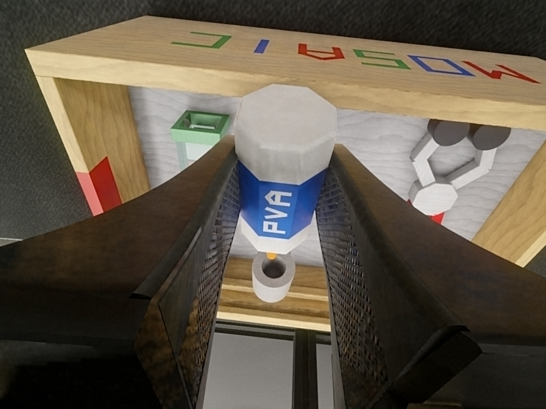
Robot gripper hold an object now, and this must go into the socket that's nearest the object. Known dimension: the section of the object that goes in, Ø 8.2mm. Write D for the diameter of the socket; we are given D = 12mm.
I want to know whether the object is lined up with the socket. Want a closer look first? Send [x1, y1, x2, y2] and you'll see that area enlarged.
[230, 190, 330, 290]
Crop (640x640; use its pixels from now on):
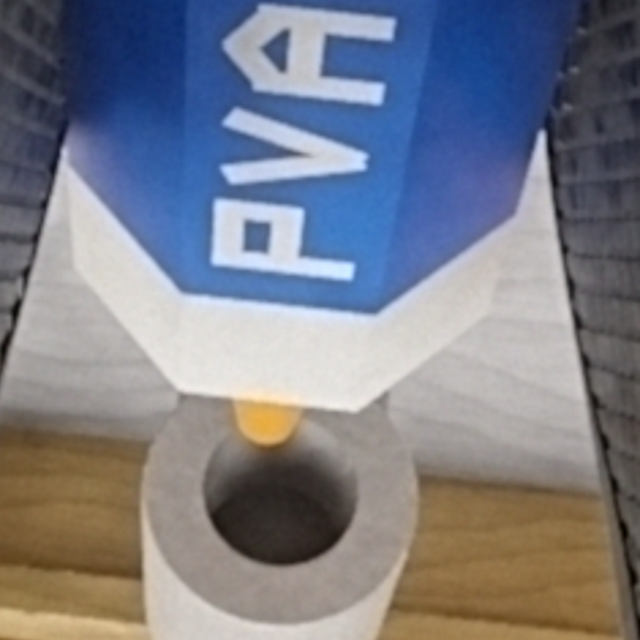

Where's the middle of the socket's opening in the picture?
[280, 489]

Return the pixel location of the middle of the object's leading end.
[266, 417]

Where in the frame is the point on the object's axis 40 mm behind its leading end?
[302, 93]

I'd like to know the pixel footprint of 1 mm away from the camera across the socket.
12.6

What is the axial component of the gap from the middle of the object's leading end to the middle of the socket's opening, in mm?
11.7 mm

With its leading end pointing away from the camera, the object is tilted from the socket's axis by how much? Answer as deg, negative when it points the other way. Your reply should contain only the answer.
-4

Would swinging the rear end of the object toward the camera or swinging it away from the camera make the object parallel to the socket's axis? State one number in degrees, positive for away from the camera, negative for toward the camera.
-4

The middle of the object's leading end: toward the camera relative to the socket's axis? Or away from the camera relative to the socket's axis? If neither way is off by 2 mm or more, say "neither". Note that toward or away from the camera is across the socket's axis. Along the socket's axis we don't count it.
neither

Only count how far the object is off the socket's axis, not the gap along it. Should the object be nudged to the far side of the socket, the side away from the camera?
No

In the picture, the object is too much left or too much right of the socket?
Too much left

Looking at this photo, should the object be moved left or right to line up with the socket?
It should be moved right.

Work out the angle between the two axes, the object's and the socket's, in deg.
4 degrees

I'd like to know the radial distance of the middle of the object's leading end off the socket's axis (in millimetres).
2.0 mm
